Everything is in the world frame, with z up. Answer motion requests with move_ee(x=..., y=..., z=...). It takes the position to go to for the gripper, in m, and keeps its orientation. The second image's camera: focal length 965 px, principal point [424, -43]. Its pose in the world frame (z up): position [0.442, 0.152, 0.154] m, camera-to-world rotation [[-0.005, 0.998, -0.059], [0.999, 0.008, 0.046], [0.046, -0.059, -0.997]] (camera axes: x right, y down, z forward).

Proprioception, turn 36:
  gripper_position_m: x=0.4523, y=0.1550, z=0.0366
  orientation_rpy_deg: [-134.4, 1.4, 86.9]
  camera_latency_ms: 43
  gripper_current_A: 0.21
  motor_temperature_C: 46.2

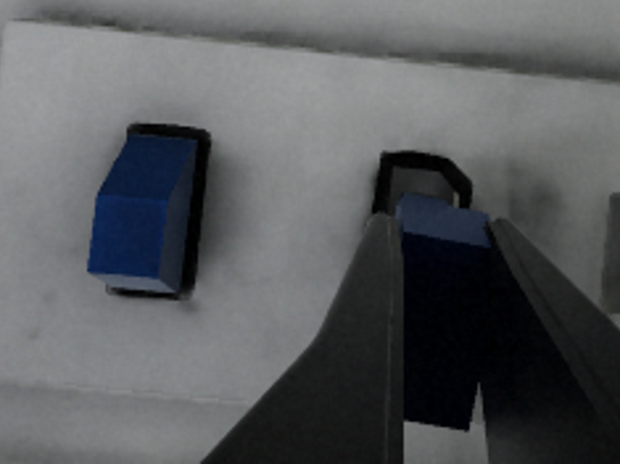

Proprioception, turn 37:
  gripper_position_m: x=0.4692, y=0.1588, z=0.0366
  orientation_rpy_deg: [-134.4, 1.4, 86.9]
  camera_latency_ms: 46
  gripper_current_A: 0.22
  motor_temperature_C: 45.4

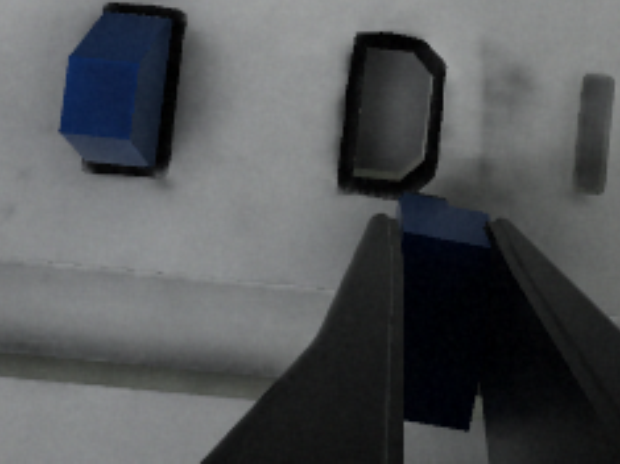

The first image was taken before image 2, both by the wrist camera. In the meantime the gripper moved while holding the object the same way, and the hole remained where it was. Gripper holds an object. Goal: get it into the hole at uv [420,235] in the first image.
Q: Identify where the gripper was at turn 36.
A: x=0.4523, y=0.1550, z=0.0366

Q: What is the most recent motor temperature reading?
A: 45.4 C

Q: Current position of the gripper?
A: x=0.4692, y=0.1588, z=0.0366
